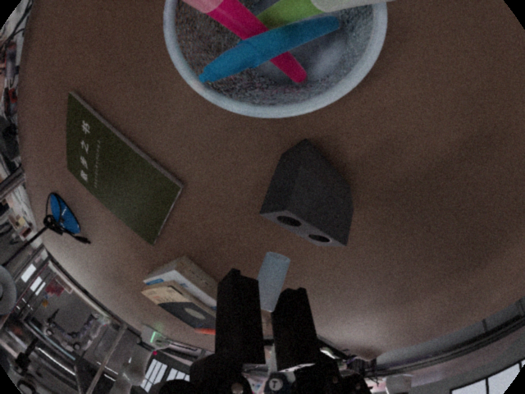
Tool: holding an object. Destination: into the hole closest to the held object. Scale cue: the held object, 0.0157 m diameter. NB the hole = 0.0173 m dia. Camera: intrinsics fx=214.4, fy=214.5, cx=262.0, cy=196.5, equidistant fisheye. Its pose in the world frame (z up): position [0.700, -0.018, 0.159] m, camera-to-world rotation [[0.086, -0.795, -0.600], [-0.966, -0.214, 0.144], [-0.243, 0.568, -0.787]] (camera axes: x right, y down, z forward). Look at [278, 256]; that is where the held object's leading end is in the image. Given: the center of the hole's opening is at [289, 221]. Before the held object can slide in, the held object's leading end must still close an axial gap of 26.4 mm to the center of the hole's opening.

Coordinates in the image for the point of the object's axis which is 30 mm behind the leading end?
[261, 304]

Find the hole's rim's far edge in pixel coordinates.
[288, 224]

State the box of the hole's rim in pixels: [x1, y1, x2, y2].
[276, 215, 301, 226]

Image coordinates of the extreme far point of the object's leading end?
[277, 259]

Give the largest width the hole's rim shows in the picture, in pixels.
26 px

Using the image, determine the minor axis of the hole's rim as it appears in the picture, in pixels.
8 px

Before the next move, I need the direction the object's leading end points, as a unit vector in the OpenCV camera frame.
[0.33, -0.82, 0.46]

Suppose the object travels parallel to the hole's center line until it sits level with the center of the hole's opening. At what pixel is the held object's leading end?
[290, 217]

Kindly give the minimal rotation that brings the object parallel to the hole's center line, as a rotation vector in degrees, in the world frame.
[0, -6, 0]

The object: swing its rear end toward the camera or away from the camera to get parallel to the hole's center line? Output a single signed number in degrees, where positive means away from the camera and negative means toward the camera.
6

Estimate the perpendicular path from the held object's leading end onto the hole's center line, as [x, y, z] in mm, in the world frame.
[-7.4, 0.3, -4.3]

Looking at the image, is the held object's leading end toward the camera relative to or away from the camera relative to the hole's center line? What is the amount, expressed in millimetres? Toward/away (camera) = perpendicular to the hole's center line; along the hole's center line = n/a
toward, 8.5 mm

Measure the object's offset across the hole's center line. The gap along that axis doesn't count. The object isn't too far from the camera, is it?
No, it isn't.

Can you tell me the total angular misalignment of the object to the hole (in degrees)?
6 degrees
